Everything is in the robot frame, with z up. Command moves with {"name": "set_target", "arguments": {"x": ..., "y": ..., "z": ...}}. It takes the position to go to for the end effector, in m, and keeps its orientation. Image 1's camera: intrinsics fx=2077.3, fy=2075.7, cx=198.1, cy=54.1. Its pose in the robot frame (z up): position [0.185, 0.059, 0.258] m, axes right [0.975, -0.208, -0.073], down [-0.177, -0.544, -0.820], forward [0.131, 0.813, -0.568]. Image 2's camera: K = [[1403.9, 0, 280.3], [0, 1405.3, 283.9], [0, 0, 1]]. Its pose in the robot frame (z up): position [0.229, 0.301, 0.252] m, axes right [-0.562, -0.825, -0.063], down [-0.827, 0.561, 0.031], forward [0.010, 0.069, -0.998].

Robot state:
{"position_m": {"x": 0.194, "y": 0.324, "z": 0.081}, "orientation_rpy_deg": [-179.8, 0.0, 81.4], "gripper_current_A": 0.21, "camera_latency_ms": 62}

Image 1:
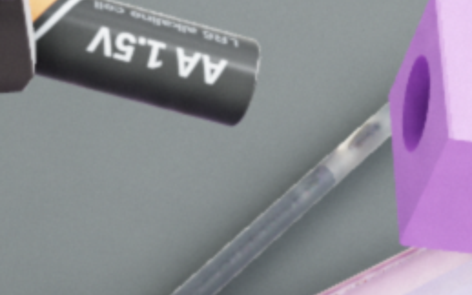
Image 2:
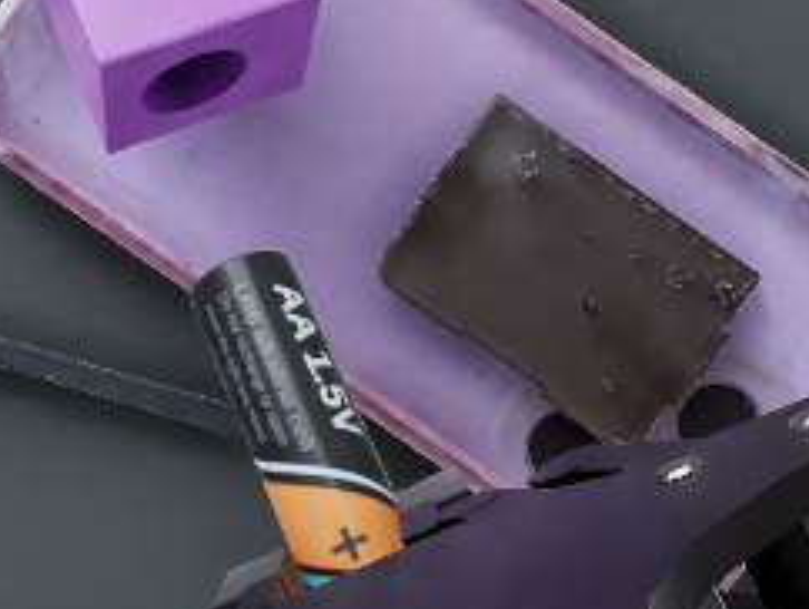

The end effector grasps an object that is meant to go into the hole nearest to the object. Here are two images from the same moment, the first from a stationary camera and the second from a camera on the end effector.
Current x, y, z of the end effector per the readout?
{"x": 0.194, "y": 0.324, "z": 0.081}
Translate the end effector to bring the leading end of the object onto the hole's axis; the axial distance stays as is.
{"name": "set_target", "arguments": {"x": 0.194, "y": 0.319, "z": 0.085}}
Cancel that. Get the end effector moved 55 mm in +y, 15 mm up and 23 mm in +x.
{"name": "set_target", "arguments": {"x": 0.217, "y": 0.379, "z": 0.096}}
